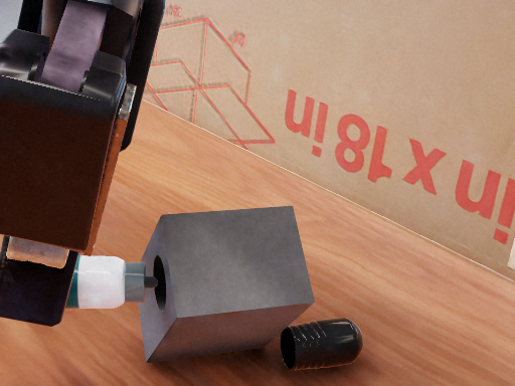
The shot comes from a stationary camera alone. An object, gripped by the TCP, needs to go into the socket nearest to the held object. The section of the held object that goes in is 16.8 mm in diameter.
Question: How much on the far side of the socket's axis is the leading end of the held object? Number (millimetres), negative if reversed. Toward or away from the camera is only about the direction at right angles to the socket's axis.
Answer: -3.8

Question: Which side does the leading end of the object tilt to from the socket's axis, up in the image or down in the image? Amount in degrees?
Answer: down, 6 deg

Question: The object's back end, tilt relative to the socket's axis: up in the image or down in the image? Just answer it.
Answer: up

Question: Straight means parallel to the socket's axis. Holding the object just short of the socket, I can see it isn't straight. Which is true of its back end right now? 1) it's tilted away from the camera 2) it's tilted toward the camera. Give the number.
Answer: 1

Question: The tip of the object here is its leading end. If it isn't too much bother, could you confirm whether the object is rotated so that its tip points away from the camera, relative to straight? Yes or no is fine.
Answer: No
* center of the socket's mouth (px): (159, 283)
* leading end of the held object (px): (157, 282)
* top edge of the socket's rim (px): (157, 255)
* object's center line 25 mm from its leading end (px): (78, 282)
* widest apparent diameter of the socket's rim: 56 px
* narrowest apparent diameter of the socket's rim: 12 px
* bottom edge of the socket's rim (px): (161, 311)
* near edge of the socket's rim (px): (165, 282)
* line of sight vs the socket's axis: 78 deg
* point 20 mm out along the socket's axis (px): (97, 289)
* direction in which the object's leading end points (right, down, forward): [1.00, 0.01, 0.08]
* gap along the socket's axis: 1.4 mm
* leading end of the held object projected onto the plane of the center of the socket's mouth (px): (161, 282)
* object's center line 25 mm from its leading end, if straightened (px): (78, 290)
